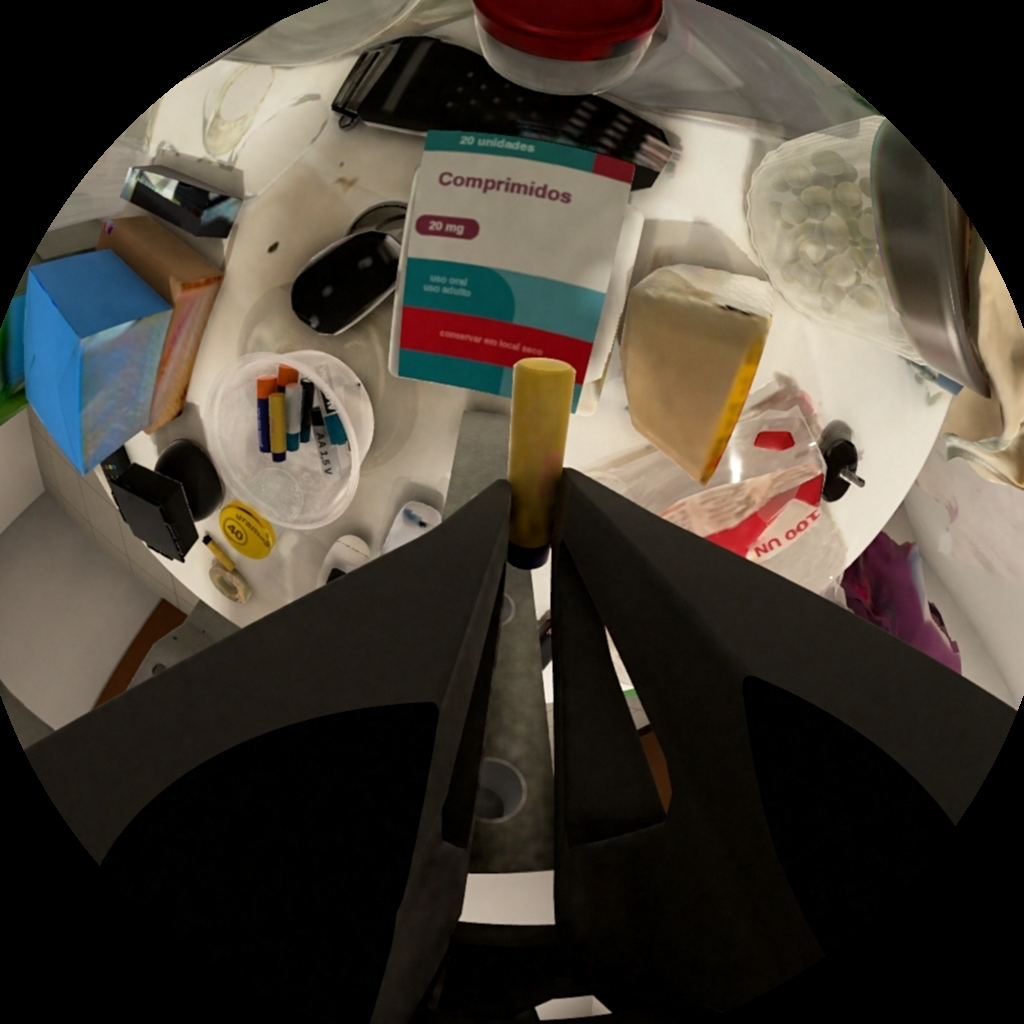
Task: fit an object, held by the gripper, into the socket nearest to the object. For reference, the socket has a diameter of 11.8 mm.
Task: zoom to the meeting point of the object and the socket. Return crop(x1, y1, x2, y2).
crop(380, 330, 730, 680)
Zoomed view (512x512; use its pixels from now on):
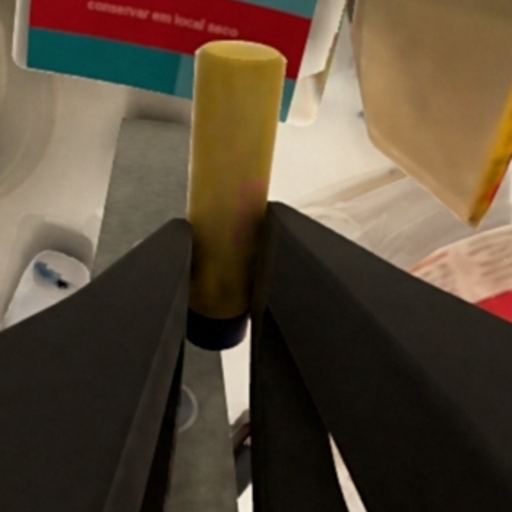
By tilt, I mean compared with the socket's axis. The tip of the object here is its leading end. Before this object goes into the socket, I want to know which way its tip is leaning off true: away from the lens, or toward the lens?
Away from the lens
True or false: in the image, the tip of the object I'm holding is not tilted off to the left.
True
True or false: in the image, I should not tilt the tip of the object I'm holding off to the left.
False
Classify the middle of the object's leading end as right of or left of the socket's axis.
right
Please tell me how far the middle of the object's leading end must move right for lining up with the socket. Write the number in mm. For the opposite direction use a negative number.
-6.2
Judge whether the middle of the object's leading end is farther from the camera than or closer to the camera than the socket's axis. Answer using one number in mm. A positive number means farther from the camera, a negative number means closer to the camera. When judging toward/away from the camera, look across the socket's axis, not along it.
-0.4
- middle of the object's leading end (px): (213, 336)
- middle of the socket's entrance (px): (159, 404)
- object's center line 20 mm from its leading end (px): (225, 221)
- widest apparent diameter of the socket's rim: 69 px
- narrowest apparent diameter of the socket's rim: 52 px
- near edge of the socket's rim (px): (152, 431)
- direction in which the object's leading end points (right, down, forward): [-0.05, 0.80, 0.60]
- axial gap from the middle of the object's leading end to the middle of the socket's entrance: 18.2 mm
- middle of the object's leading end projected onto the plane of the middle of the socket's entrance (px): (194, 413)
